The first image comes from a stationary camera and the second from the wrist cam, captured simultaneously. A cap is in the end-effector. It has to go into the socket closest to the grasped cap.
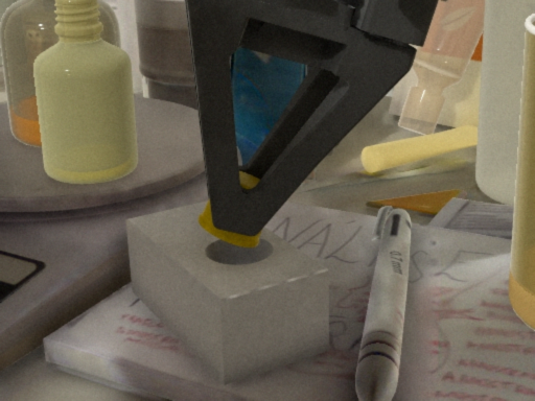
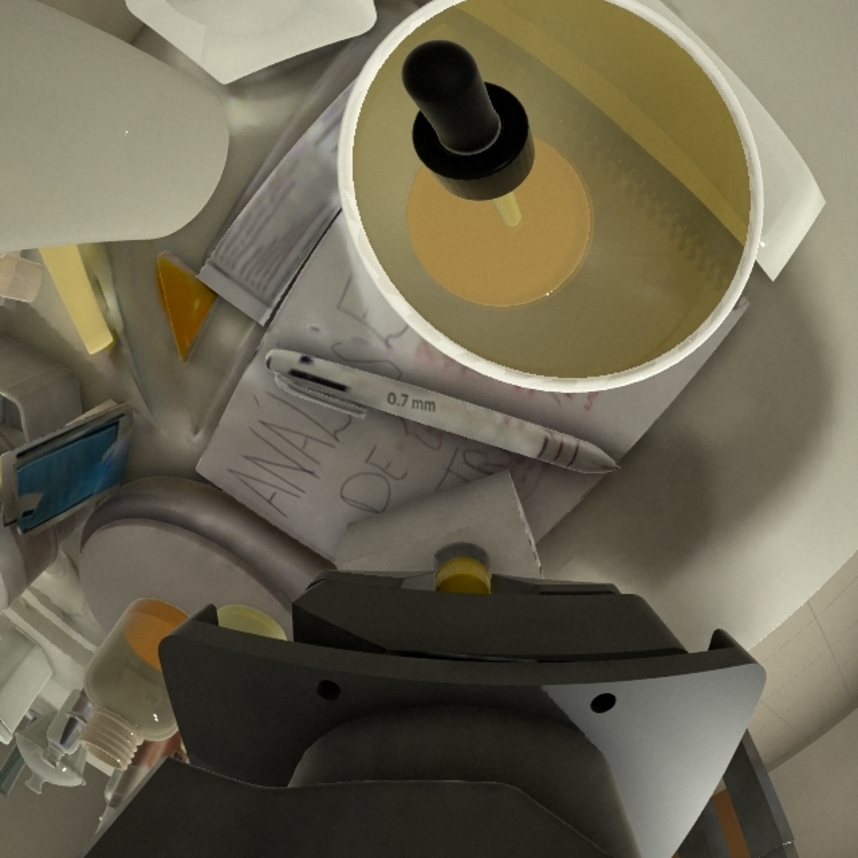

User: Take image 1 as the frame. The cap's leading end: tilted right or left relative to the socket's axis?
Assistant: Left
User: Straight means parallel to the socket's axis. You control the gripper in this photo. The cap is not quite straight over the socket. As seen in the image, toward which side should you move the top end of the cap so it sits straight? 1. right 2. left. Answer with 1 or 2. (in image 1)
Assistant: 2
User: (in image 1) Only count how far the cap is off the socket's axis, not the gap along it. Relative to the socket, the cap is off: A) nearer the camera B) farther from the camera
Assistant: A
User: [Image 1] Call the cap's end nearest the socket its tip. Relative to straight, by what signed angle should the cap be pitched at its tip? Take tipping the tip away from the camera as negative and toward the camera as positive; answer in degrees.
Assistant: -5°
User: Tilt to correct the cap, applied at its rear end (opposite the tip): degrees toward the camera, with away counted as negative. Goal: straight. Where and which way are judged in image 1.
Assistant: 5°
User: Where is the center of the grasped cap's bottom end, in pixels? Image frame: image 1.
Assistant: [227, 231]
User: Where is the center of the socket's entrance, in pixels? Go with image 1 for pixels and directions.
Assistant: [239, 250]
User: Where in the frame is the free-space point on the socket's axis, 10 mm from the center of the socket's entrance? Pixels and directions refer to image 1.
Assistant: [238, 222]
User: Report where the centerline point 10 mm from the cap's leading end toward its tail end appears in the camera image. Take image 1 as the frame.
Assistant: [239, 205]
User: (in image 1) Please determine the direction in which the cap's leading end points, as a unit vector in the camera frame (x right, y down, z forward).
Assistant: [-0.39, 0.88, 0.25]
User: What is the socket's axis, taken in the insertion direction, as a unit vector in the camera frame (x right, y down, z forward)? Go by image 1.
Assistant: [0.03, 0.93, 0.37]
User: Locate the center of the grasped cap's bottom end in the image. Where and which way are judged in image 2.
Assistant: [462, 584]
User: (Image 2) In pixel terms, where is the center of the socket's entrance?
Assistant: [460, 565]
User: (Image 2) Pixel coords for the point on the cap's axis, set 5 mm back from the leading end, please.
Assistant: [462, 588]
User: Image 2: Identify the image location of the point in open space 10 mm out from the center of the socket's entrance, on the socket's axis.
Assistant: [461, 582]
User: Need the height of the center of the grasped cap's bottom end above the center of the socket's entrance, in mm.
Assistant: 7.2
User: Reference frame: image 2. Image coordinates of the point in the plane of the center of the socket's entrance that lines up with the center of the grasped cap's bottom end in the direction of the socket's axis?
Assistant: [461, 572]
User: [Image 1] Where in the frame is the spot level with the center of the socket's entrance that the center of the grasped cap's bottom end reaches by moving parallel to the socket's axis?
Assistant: [228, 251]
